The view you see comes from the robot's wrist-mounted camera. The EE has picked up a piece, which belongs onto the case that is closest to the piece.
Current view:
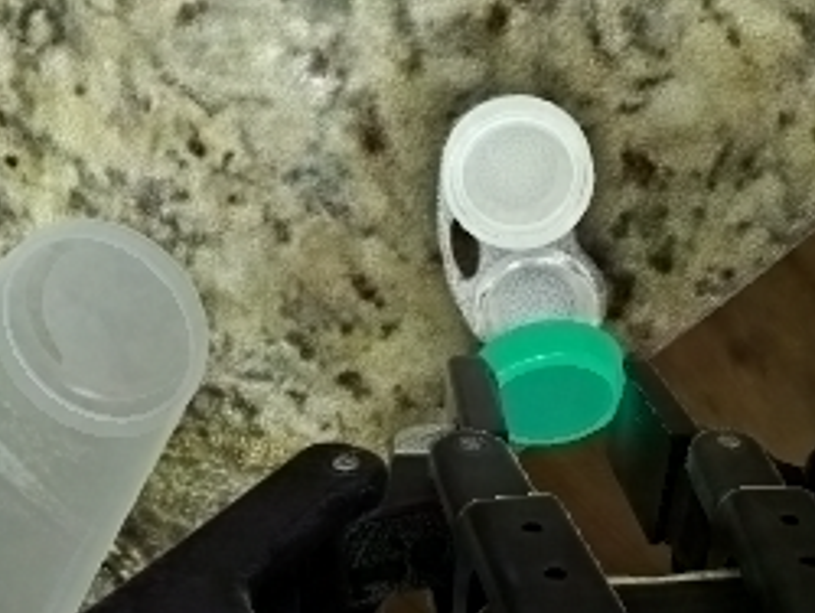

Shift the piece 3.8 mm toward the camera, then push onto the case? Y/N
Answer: No. Swing the piece's back end 20 degrees toward the camera, pivoting on its leading end. Then make that move, and push it straight on.
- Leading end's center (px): x=546, y=370
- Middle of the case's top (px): x=538, y=315
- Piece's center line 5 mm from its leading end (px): x=549, y=390
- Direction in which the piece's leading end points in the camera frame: [0.01, -0.72, 0.70]
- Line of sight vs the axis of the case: 28 degrees
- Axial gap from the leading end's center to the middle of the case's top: 16.7 mm
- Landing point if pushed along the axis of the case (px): x=541, y=331
